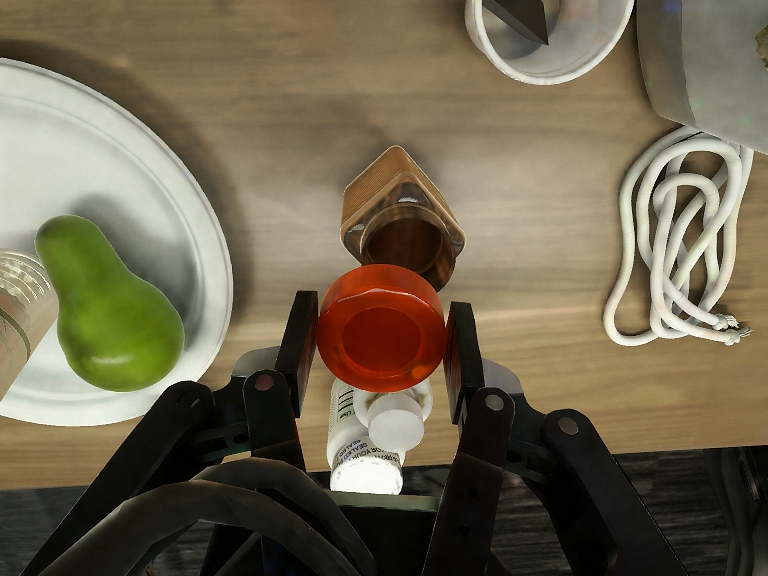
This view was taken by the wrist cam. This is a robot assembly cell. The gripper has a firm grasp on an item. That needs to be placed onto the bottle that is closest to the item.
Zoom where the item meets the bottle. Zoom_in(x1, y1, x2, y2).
zoom_in(270, 140, 540, 410)
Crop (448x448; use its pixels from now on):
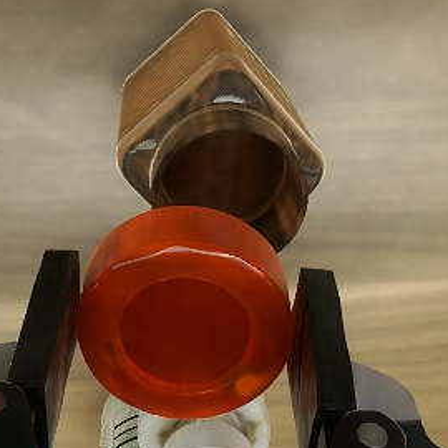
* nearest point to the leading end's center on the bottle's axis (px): (239, 241)
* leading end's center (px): (186, 297)
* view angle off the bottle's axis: 23 deg
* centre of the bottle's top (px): (230, 199)
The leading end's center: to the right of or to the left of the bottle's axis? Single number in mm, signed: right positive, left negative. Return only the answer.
-13
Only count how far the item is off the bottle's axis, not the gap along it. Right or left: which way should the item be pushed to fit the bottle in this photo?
It should be pushed to the right.
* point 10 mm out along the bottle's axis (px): (233, 216)
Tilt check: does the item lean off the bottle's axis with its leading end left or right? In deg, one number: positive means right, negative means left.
+3
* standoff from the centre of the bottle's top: 23 mm
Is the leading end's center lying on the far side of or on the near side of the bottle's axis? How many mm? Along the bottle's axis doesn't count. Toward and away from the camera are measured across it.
far side, 11 mm
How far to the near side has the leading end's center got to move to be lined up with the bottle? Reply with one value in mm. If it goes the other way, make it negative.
+11
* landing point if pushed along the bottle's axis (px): (182, 250)
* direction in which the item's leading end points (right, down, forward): [0.01, -0.48, 0.87]
